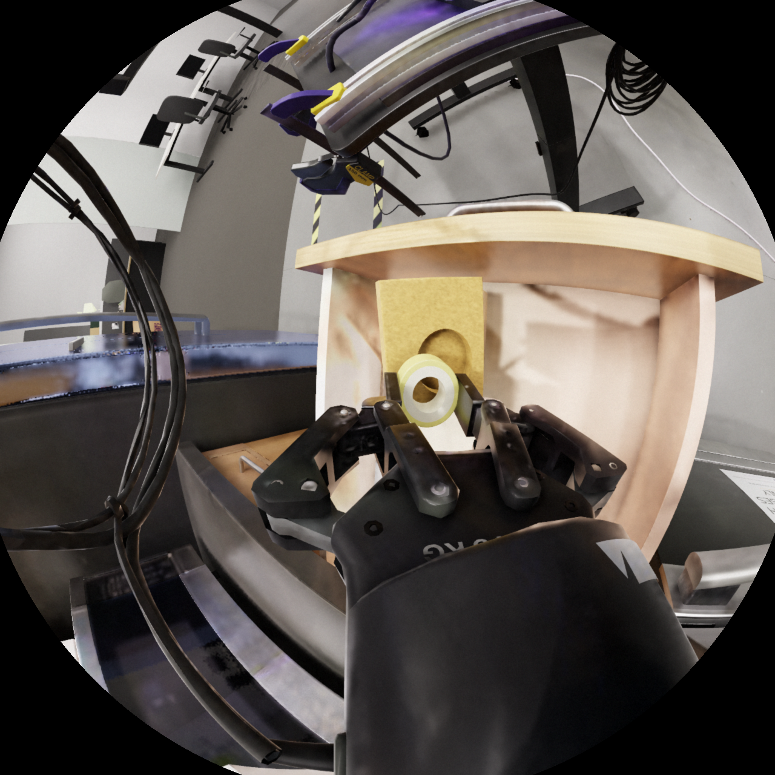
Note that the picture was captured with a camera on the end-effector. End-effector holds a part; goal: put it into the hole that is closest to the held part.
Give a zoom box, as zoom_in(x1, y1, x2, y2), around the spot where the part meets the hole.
zoom_in(340, 280, 510, 450)
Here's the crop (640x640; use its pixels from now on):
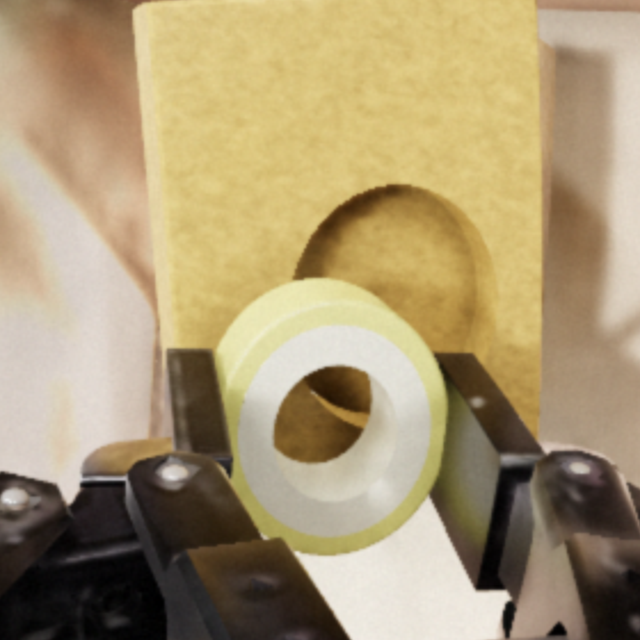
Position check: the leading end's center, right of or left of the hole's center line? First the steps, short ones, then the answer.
Leading end at (315, 401), hole at (396, 311)
Gap along the axis ≈ 11.0 mm
Pushed straight in, it lands at (299, 381)
Its miss has a component of 94.0 px left
Scale that way ≈ 5.59 px/mm
Offset = 94.0 / 5.59 = 16.8 mm
Answer: left
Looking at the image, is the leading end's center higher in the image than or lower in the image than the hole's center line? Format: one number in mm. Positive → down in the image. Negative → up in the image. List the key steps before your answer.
Leading end at (315, 401), hole at (396, 311)
Gap along the axis ≈ 11.0 mm
Pushed straight in, it lands at (299, 381)
Its miss has a component of 67.7 px down in the image
Scale that way ≈ 5.62 px/mm
Offset = 67.7 / 5.62 = 12.0 mm
Answer: 12.0
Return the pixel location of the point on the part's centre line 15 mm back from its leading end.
(333, 434)
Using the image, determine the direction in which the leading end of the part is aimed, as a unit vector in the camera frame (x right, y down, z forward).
[-0.06, -0.33, 0.94]
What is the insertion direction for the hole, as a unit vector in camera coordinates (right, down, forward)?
[-0.13, -0.31, 0.94]
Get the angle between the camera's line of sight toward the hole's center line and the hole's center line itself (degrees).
23°
